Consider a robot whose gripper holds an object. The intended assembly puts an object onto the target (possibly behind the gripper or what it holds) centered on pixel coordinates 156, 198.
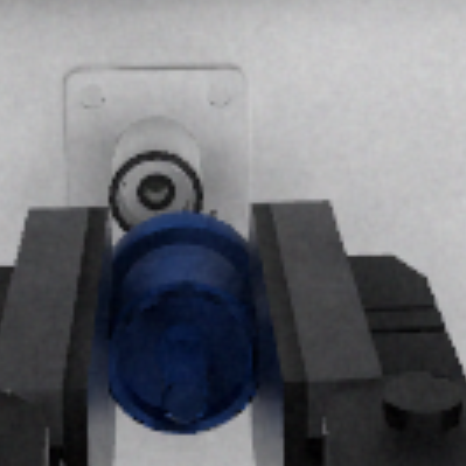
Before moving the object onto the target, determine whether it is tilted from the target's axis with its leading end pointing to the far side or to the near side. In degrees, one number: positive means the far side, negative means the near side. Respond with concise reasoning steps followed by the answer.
Leading end at (181, 286)
20 mm back along its center line: (183, 388)
If it were straight, that would be at (184, 363)
The difference has a component of 25.3 px to the far side
At about 12.52 px/mm, that's 25.3 / 12.52 = 2.0 mm
Its back end leans asin(2.0 / 20) = 6° that way, so its leading end points to the near side
Final answer: -6
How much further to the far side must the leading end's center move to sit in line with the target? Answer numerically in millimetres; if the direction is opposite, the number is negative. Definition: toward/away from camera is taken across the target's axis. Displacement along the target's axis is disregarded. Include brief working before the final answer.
Leading end at (181, 286), target at (156, 198)
Gap along the axis ≈ 3.4 mm
Pushed straight on, it lands at (181, 275)
Its miss has a component of 77.3 px to the far side
Scale that way ≈ 10.9 px/mm
Offset = 77.3 / 10.9 = 7.1 mm
Final answer: -7.1
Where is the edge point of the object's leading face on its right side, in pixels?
(263, 284)
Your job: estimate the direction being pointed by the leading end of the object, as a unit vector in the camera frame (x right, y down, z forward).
[-0.06, -0.22, 0.97]
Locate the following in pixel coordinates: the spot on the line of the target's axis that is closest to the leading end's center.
(155, 208)
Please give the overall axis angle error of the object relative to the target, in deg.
6
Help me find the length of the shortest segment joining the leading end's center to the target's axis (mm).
7.4
